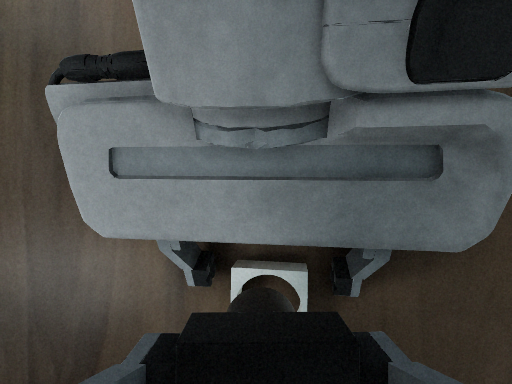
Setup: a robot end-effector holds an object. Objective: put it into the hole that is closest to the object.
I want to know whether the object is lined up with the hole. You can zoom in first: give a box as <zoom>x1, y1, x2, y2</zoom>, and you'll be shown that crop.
<zoom>180, 174, 390, 384</zoom>
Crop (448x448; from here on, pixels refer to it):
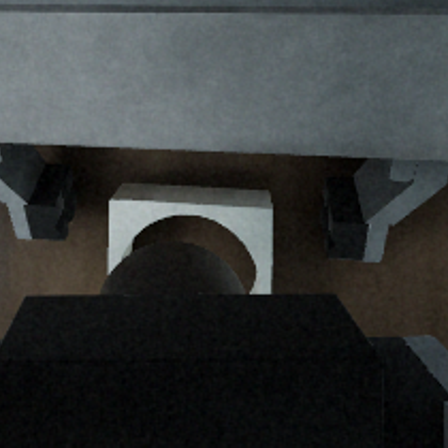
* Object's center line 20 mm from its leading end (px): (174,367)
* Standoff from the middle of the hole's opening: 31 mm

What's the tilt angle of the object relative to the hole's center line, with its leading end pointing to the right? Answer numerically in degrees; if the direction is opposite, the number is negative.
-8.2
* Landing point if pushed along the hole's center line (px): (184,264)

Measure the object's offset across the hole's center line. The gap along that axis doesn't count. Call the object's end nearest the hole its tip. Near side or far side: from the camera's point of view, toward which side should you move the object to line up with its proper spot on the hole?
Far side

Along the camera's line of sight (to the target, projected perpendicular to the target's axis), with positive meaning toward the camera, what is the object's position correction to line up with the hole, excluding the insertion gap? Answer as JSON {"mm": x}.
{"mm": -6}
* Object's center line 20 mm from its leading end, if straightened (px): (160,366)
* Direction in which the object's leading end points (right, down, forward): [-0.01, 0.00, 1.00]
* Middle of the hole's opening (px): (187,286)
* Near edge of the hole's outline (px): (203,216)
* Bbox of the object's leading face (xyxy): [96, 240, 248, 393]
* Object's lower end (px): (172,316)
